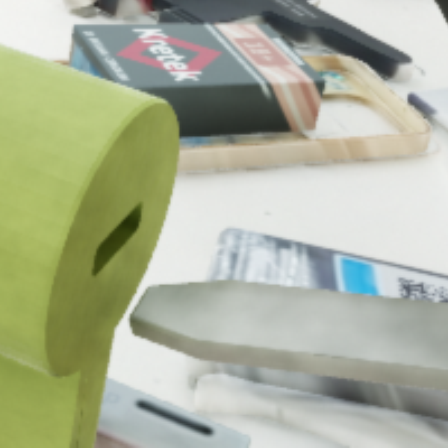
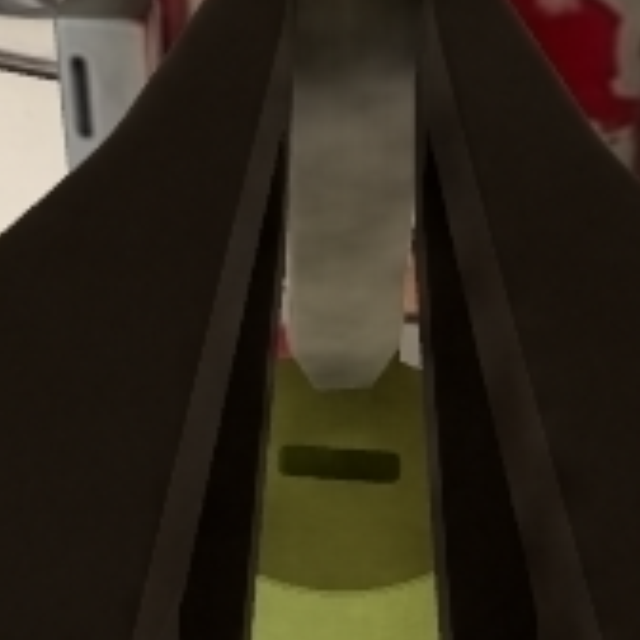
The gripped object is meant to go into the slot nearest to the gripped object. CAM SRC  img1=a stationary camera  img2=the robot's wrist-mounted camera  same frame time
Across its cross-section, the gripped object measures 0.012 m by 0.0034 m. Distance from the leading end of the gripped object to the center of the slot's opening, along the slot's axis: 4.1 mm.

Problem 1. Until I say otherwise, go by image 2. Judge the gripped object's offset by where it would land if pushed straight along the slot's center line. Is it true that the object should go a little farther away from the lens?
No

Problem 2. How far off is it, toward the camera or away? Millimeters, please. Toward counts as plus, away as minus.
-9.5 mm

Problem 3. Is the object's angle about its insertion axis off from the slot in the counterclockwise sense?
Yes.

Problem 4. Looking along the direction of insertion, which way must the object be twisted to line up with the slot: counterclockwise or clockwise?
clockwise

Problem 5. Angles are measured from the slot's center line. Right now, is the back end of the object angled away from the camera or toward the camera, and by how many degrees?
Toward the camera, 18 degrees

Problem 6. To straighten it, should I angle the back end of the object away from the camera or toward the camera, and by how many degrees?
Away from the camera, 18 degrees

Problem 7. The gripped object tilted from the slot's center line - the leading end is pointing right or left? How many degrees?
0°
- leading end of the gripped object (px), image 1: (138, 309)
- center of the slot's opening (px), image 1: (118, 238)
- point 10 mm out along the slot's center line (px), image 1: (191, 265)
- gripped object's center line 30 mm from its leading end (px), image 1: (365, 335)
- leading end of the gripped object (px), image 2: (343, 378)
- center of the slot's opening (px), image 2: (339, 463)
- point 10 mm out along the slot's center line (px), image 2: (340, 406)
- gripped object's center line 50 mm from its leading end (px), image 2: (351, 142)
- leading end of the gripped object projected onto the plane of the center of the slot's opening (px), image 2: (342, 401)
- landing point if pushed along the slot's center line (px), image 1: (109, 298)
